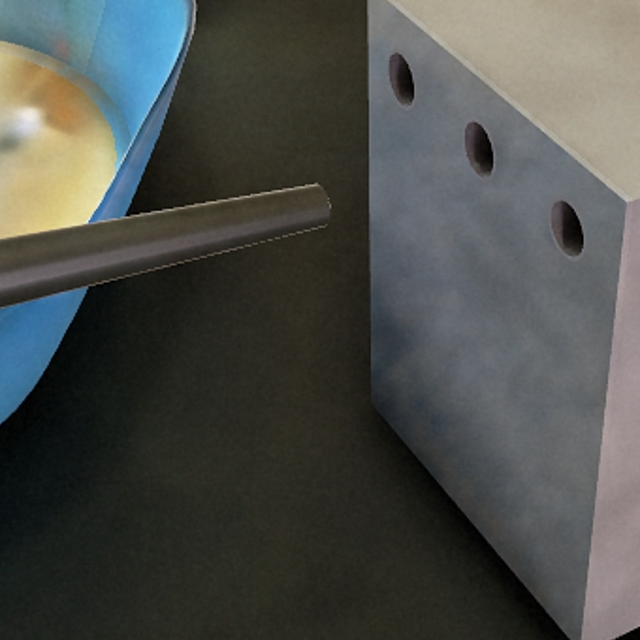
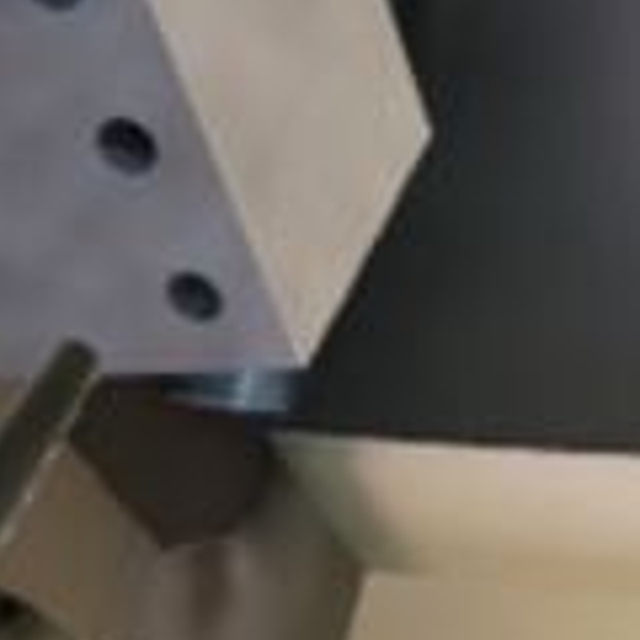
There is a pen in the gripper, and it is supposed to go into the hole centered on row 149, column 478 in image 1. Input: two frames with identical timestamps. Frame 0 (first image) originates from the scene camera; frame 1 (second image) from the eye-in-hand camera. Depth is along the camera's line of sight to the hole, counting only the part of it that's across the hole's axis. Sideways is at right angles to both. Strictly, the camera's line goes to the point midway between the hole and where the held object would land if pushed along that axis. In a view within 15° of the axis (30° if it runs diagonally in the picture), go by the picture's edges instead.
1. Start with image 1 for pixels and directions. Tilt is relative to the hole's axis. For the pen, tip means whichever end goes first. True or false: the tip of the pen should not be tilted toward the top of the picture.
False
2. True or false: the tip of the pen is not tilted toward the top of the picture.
True
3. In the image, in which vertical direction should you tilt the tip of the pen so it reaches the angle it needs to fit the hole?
Up
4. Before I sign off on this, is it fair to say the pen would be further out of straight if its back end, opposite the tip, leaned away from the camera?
No
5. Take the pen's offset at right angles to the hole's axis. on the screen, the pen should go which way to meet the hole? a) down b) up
b
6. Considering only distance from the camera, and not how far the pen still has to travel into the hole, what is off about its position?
It is too close to the camera
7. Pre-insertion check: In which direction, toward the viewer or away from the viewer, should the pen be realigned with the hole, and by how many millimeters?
Away from the viewer, 8 mm
